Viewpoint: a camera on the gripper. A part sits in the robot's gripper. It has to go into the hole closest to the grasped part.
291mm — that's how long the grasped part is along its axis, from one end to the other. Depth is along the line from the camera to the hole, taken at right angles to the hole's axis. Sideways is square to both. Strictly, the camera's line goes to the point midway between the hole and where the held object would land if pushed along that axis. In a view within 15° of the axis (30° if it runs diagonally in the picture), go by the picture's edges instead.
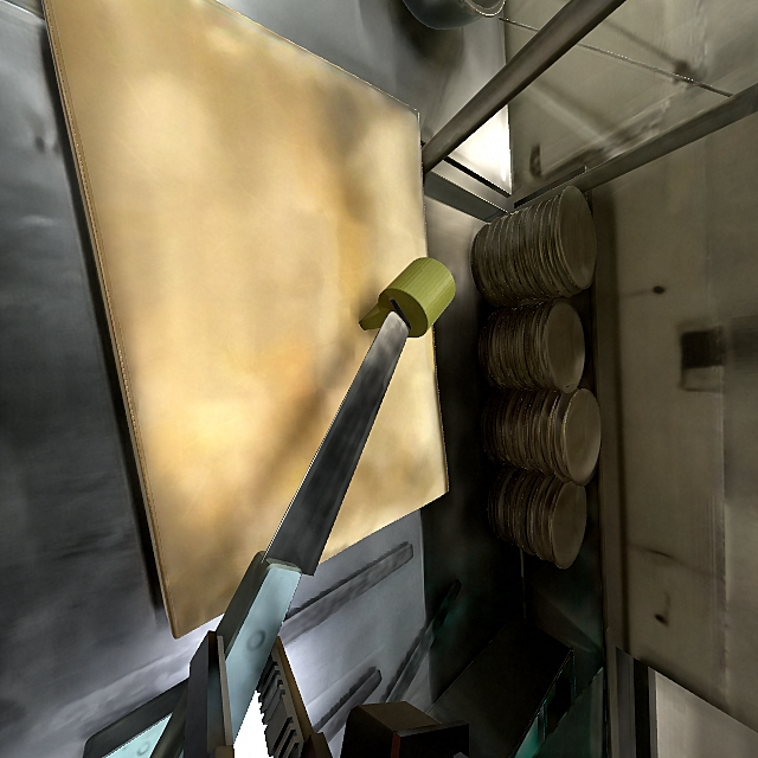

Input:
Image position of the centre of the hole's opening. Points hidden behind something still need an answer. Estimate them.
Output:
(401, 315)
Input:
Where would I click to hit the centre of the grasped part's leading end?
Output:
(400, 318)
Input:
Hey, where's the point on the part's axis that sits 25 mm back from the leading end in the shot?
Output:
(389, 344)
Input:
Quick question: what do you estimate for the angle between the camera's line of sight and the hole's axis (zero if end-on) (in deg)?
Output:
52
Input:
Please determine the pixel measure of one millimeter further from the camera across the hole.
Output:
0.8
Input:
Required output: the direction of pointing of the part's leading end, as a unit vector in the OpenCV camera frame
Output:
[0.36, -0.83, 0.43]
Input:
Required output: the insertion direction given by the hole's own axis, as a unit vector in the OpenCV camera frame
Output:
[0.57, -0.70, 0.42]
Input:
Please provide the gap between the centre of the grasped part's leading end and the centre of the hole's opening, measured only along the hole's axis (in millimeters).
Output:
9.9
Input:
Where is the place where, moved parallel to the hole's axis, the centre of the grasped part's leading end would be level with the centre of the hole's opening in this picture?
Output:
(407, 311)
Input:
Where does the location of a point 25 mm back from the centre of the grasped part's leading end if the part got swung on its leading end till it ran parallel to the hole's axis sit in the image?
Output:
(382, 339)
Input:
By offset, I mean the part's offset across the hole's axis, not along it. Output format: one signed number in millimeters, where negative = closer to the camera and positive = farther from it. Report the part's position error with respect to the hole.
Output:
-8.3
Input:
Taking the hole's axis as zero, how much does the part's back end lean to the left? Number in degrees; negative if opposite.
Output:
-14
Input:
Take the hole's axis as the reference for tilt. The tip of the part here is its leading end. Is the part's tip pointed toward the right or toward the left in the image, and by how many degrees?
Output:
Toward the left, 14°
